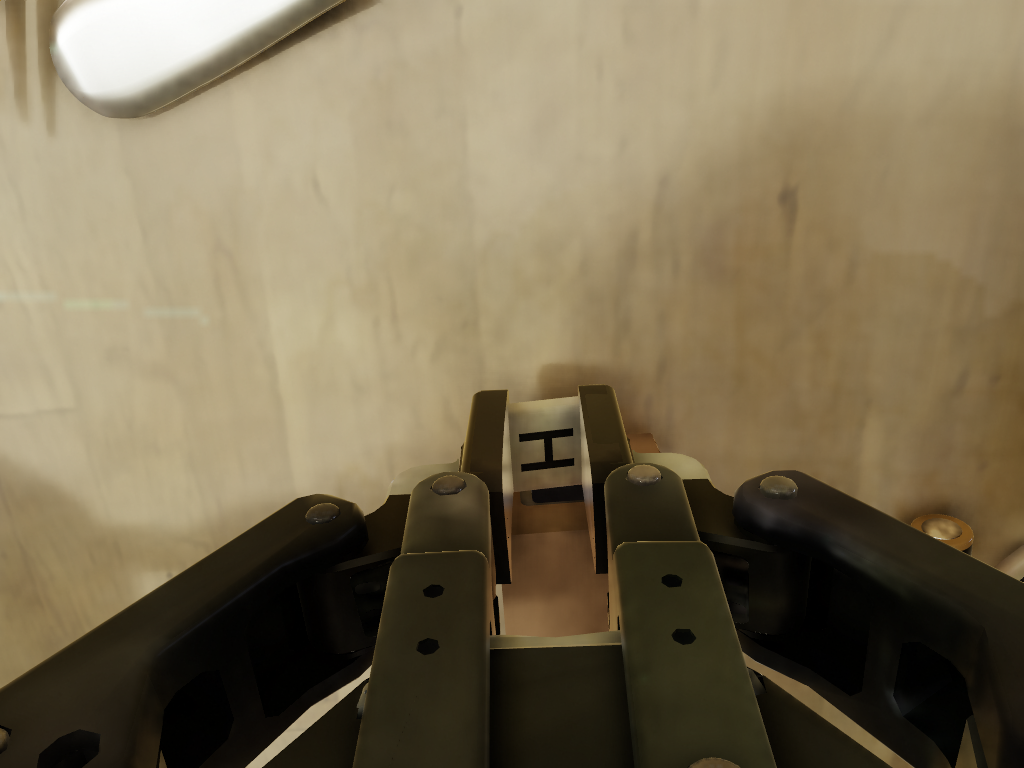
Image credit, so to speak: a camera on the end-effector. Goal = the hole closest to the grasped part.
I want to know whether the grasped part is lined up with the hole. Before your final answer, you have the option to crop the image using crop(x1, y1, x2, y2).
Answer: crop(370, 280, 690, 600)
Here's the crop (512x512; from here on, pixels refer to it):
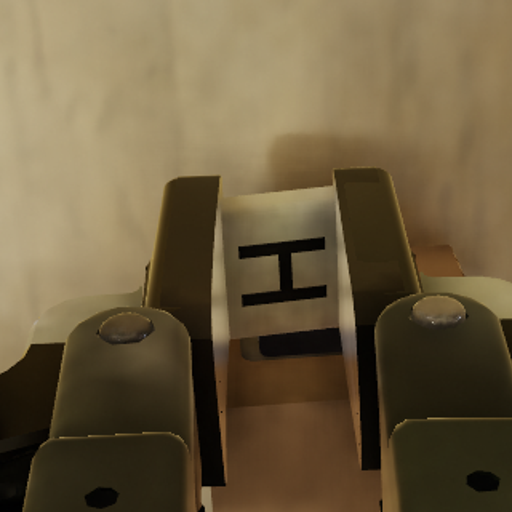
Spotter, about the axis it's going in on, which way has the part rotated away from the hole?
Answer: Counterclockwise
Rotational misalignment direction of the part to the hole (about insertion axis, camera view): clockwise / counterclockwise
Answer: counterclockwise
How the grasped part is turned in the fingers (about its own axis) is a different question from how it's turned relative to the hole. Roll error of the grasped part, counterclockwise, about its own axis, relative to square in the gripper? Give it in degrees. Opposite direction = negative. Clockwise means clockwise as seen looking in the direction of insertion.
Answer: 8
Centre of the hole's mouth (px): (335, 339)
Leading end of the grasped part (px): (282, 327)
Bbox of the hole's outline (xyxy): [257, 322, 415, 357]
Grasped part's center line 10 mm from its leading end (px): (279, 261)
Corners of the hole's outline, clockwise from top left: (257, 333), (407, 322), (415, 346), (260, 357)
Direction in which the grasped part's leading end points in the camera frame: [0.06, 0.91, 0.42]
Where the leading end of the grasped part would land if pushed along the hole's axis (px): (283, 342)
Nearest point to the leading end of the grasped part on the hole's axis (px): (334, 324)
